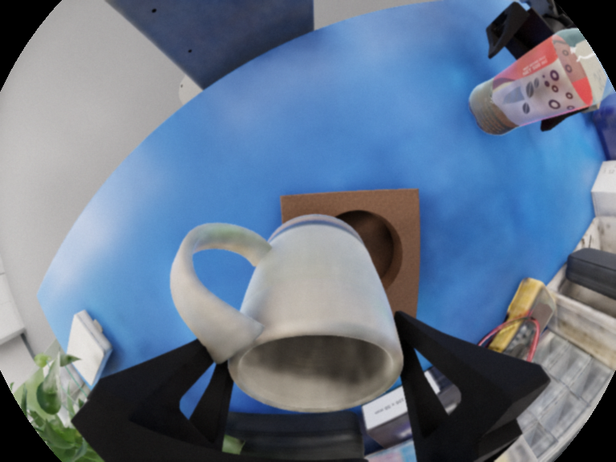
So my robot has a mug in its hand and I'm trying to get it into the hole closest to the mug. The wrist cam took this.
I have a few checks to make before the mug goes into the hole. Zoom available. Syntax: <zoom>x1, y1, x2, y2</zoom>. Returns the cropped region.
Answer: <zoom>190, 150, 490, 450</zoom>
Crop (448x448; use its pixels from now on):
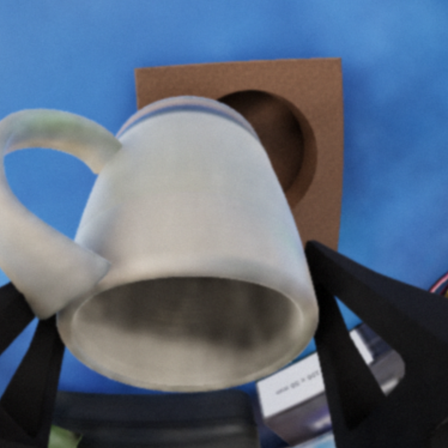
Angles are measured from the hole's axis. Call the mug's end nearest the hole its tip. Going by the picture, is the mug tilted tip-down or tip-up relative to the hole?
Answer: tip-up
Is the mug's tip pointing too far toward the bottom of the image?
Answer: No
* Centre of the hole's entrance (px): (251, 160)
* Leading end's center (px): (186, 171)
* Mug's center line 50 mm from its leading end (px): (189, 234)
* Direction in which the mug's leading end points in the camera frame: [0.01, -0.36, 0.93]
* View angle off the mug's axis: 30°
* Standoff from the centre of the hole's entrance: 23.8 mm
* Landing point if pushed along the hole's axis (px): (186, 161)
